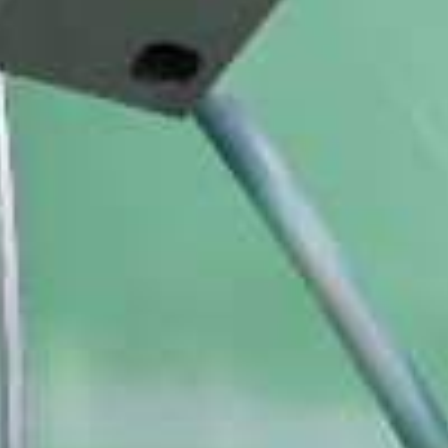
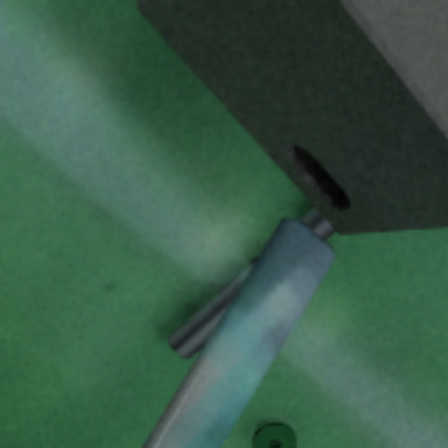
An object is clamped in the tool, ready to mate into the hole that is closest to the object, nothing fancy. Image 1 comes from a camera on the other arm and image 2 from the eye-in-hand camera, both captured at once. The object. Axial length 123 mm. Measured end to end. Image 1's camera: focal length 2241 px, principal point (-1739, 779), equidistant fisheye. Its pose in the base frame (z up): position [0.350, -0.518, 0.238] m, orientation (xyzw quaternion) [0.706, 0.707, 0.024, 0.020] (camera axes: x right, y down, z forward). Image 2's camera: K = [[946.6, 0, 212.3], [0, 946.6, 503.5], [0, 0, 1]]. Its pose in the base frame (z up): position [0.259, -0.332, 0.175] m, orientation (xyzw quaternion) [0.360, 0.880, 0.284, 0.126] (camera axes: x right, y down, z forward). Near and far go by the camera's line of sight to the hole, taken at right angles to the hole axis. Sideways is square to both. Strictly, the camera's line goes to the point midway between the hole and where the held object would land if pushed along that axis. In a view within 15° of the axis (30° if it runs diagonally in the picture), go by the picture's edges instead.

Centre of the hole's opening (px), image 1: (166, 65)
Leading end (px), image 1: (213, 104)
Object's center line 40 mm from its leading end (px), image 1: (392, 379)
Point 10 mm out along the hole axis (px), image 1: (202, 129)
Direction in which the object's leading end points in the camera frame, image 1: [-0.11, -0.86, 0.49]
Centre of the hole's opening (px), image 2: (317, 177)
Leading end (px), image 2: (311, 234)
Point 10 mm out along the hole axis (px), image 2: (269, 236)
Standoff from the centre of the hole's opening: 6.2 mm
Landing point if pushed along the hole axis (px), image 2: (340, 198)
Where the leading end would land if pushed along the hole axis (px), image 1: (190, 65)

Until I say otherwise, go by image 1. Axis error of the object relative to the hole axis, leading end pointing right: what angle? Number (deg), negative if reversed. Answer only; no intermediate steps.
-5.7

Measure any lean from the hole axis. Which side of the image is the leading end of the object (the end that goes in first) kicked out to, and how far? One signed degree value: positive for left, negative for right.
5.7°

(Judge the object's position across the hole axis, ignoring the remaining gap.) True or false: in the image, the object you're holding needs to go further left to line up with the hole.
True

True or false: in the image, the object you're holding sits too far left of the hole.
False

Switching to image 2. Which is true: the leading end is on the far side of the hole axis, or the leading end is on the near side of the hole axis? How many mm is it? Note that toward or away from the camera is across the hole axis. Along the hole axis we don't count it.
Far side, 0.2 mm

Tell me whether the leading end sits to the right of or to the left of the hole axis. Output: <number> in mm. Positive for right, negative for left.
4.0

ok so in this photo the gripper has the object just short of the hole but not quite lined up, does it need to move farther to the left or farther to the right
farther to the left
